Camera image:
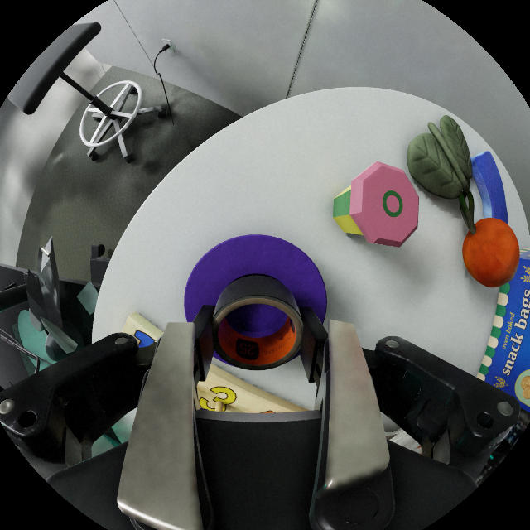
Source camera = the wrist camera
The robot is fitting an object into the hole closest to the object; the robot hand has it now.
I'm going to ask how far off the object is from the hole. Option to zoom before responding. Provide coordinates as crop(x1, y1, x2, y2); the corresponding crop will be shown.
crop(170, 240, 330, 400)
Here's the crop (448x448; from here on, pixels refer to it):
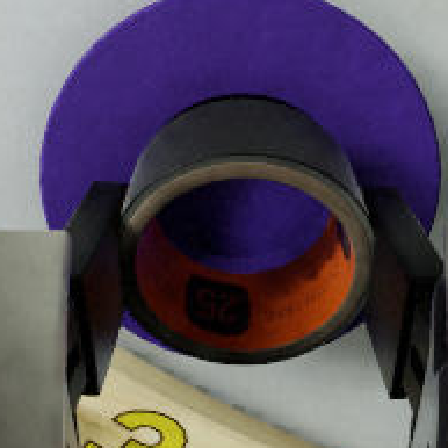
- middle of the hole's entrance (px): (241, 195)
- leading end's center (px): (242, 201)
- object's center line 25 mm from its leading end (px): (242, 271)
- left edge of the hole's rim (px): (136, 199)
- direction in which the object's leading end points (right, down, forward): [-0.04, -0.29, 0.96]
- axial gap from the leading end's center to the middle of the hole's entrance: 9.9 mm
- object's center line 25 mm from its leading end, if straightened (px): (246, 253)
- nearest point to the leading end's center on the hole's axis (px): (242, 211)
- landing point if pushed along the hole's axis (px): (241, 185)
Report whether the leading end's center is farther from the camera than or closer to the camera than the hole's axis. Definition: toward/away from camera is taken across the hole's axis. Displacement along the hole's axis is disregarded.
closer
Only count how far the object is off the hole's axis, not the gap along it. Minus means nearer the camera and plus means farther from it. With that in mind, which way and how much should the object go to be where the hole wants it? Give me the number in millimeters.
+2.4 mm
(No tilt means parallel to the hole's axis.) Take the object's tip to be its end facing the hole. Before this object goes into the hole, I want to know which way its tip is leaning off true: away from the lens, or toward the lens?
Toward the lens
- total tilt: 9°
